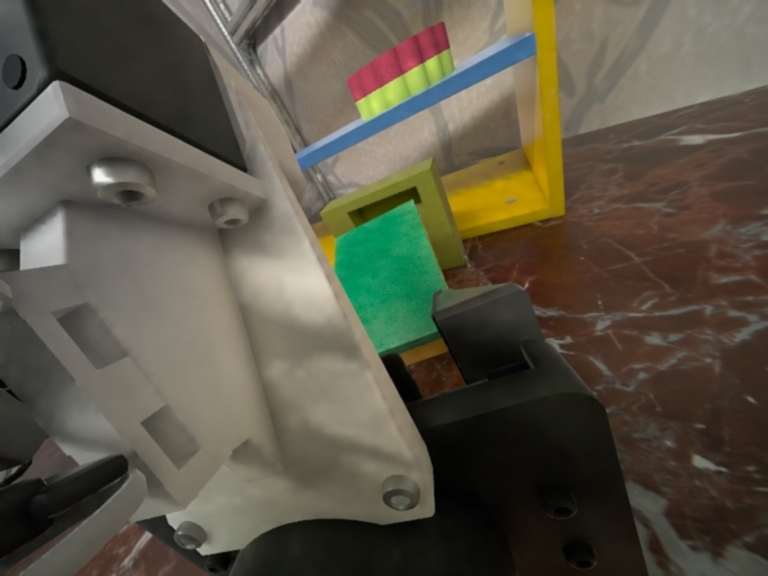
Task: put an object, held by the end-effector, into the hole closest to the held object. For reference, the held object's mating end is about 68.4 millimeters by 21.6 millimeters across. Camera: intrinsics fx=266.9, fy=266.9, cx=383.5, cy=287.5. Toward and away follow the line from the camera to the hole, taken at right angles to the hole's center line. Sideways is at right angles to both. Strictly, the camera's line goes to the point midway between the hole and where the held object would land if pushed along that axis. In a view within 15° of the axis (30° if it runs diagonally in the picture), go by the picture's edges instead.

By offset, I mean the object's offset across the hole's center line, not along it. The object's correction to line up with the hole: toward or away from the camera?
Away
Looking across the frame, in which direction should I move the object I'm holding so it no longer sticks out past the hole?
To the left.
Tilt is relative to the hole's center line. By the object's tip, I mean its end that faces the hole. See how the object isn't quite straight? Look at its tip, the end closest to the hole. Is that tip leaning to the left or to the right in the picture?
Left
